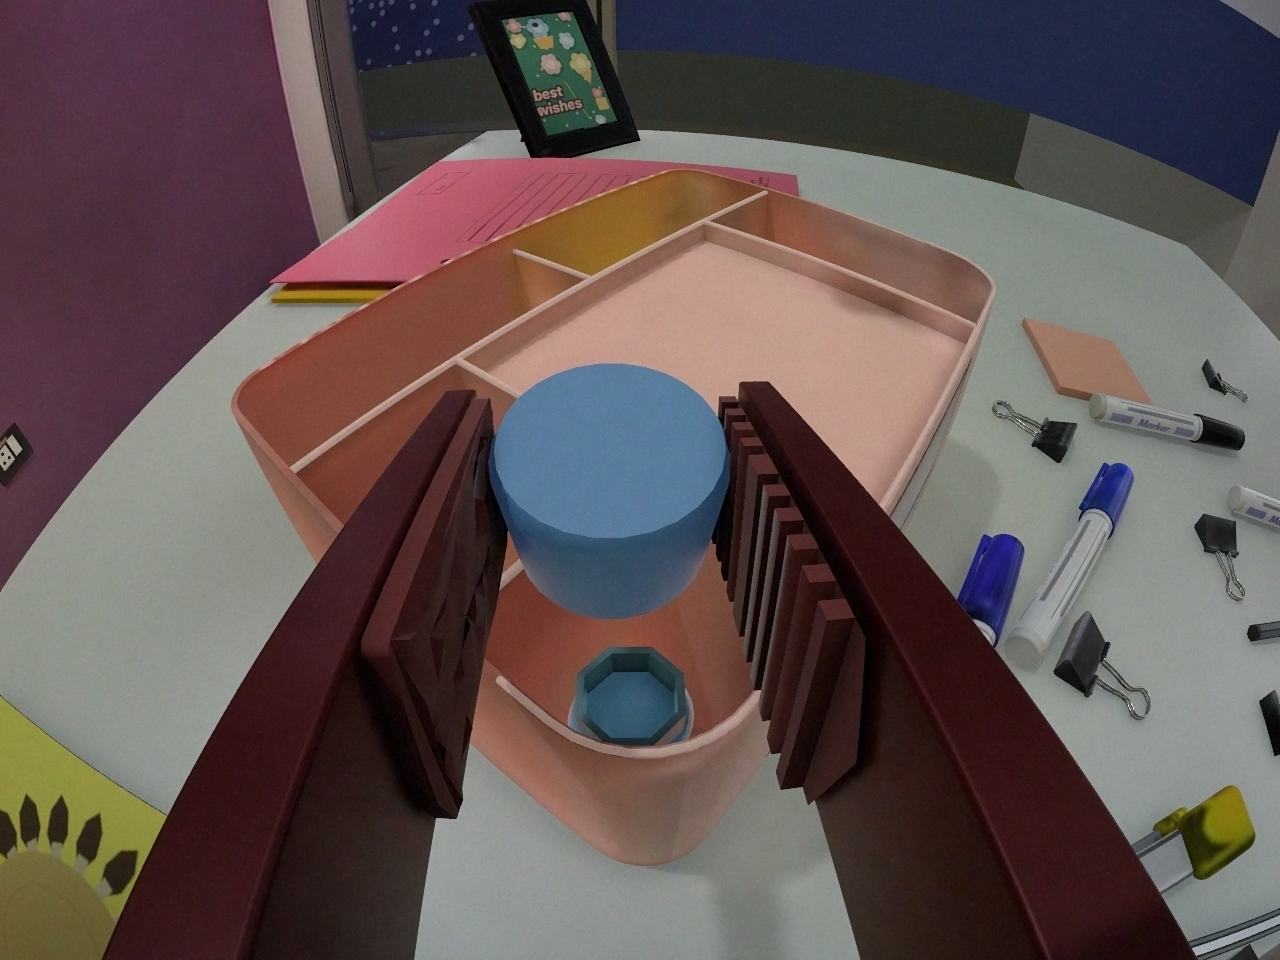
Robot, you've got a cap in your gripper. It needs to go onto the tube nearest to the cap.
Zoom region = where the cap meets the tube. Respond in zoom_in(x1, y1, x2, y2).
zoom_in(400, 380, 890, 870)
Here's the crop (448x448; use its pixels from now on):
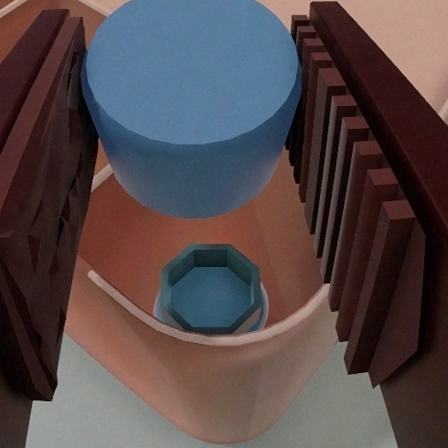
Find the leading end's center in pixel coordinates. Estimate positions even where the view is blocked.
(193, 146)
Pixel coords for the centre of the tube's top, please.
(210, 287)
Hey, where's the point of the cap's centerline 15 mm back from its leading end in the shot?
(192, 85)
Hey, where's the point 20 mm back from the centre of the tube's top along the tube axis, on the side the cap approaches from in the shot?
(209, 238)
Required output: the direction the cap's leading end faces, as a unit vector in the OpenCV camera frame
[-0.02, 0.62, 0.79]
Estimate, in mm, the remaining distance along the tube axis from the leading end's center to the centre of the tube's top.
33.9 mm
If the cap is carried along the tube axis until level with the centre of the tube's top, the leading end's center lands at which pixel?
(200, 250)
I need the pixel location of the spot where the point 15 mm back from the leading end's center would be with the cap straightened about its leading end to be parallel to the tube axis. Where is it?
(190, 76)
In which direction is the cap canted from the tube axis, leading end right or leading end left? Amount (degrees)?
1° left
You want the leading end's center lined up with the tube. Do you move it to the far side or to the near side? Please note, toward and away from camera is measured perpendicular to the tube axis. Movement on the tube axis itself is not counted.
Near side
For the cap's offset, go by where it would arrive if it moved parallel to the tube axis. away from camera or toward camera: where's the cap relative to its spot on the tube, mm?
away from camera, 8.2 mm
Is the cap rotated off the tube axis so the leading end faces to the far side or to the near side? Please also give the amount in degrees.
6° to the far side
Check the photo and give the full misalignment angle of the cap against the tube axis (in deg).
6
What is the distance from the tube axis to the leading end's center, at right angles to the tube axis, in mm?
8.4
